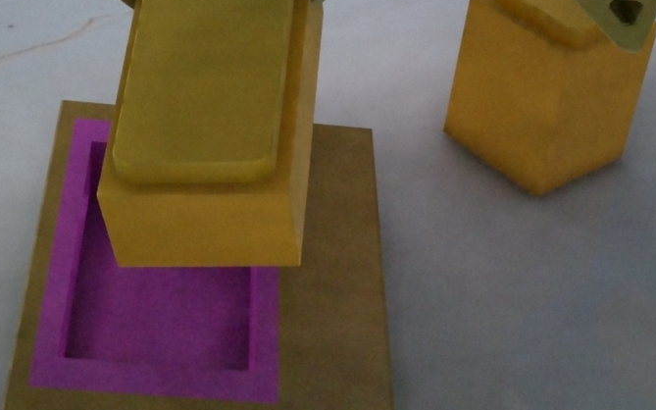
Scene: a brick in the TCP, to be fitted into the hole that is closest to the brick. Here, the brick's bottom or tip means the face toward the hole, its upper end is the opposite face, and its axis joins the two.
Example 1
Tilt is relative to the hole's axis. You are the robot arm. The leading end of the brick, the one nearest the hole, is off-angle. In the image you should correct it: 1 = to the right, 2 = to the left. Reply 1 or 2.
2
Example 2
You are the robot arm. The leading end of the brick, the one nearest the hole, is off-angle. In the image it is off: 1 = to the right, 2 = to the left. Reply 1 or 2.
1
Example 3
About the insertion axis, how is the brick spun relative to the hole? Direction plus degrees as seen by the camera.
CW 5°
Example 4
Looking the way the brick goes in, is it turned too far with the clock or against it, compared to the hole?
With it
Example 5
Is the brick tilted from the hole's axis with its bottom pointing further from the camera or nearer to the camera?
Further
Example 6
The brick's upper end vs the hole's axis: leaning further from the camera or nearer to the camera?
Nearer
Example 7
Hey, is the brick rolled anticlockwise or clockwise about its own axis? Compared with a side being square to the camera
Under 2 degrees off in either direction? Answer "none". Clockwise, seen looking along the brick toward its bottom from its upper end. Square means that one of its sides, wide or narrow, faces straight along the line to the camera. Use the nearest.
Clockwise
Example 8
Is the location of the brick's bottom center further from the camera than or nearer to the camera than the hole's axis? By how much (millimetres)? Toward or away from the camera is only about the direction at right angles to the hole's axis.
2.8 mm further
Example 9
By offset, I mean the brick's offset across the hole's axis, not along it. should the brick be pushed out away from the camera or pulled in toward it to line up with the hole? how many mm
pulled in toward the camera, 2.8 mm
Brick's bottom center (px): [227, 131]
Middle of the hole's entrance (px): [167, 247]
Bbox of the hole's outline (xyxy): [56, 141, 258, 371]
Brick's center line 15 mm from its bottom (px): [216, 74]
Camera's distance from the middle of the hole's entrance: 31.8 cm
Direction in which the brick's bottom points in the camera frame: [0.05, 0.64, 0.77]
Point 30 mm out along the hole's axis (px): [177, 118]
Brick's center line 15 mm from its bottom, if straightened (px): [234, 62]
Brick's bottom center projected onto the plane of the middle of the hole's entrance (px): [215, 243]
